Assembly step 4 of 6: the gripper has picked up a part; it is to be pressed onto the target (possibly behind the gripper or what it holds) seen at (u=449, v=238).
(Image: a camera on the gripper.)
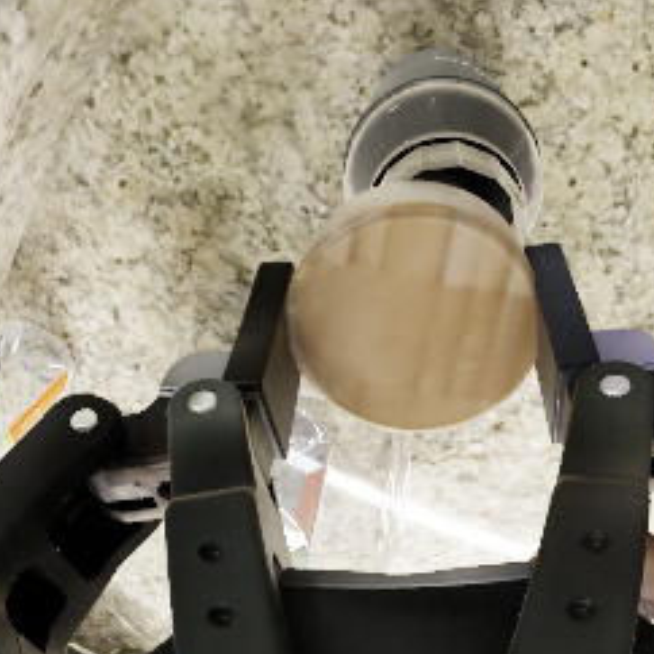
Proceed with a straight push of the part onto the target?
No. Tilt the part's back end 3 deg away from the viewer, pivoting on its leading end. Move the part 8.5 mm to the right and 1.2 mm toward the viewer. Then push it straight on.
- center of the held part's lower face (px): (416, 287)
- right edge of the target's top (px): (532, 232)
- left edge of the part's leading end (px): (305, 288)
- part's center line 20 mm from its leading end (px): (414, 324)
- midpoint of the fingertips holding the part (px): (415, 285)
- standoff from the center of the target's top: 27.7 mm
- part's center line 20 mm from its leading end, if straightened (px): (415, 329)
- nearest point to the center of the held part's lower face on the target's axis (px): (454, 280)
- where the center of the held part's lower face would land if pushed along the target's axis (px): (417, 243)
